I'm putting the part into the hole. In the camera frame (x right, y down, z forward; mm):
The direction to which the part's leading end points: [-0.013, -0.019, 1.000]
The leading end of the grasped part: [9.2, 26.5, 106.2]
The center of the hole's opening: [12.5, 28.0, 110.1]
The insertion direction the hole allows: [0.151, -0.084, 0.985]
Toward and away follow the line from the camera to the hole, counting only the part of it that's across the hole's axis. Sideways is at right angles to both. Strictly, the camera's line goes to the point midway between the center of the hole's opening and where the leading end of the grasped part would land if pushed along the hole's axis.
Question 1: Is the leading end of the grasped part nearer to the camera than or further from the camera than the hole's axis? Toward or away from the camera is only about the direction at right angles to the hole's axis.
nearer

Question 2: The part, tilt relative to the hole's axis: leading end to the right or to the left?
left

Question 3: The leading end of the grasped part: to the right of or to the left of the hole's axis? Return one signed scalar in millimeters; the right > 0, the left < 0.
-2.9

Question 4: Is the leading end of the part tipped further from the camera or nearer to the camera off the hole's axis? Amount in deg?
further, 5 deg
